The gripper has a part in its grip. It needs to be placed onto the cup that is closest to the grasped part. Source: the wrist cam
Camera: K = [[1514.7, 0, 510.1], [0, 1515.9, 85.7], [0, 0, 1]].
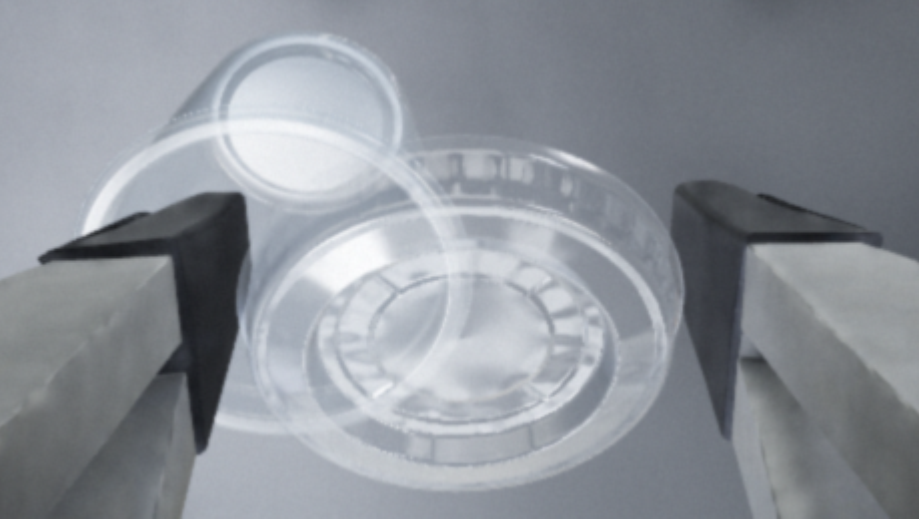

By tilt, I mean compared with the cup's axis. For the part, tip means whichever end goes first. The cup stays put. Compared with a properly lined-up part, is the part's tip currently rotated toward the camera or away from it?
The tip is rotated 8° toward the camera.
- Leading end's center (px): [461, 308]
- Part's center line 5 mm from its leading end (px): [461, 343]
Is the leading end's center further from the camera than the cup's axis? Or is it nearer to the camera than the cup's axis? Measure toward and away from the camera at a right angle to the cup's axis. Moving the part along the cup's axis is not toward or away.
Nearer
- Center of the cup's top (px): [272, 285]
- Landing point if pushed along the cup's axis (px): [462, 283]
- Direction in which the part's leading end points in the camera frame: [-0.04, -0.61, 0.79]
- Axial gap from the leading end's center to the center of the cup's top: 0.44 cm
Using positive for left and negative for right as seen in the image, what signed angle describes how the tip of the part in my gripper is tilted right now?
3°
